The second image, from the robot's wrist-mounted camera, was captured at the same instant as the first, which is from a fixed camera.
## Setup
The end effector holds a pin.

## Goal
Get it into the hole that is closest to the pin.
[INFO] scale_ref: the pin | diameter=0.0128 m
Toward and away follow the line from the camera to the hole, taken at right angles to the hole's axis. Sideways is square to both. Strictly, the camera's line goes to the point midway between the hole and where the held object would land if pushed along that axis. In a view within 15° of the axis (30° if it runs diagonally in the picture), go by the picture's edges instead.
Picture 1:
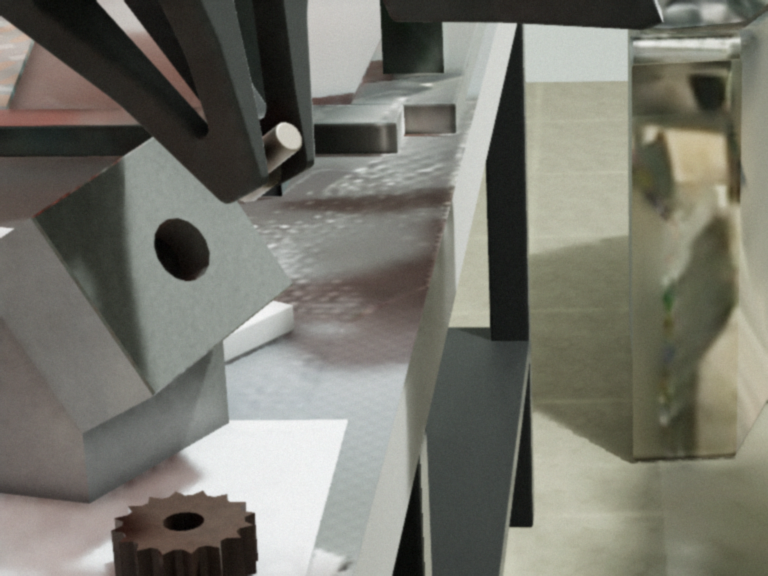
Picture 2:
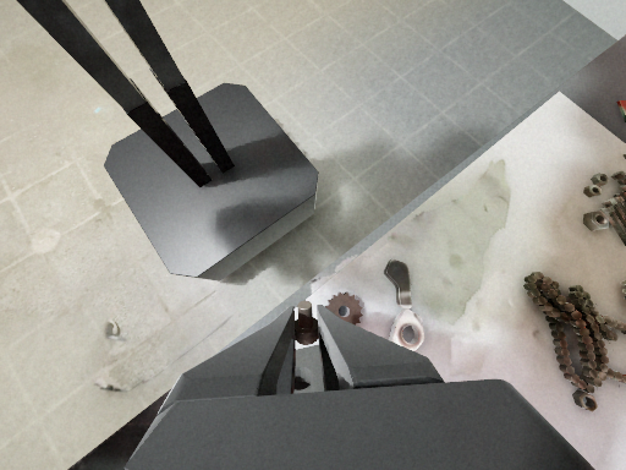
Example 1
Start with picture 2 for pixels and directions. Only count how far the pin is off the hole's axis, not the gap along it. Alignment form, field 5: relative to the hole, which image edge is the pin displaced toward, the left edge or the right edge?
Right edge
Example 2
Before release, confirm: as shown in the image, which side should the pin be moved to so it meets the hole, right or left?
Left
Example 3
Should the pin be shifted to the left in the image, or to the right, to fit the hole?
It should be shifted to the left.
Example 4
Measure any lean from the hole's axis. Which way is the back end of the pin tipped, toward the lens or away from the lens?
Toward the lens
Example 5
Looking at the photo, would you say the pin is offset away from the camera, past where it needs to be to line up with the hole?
No
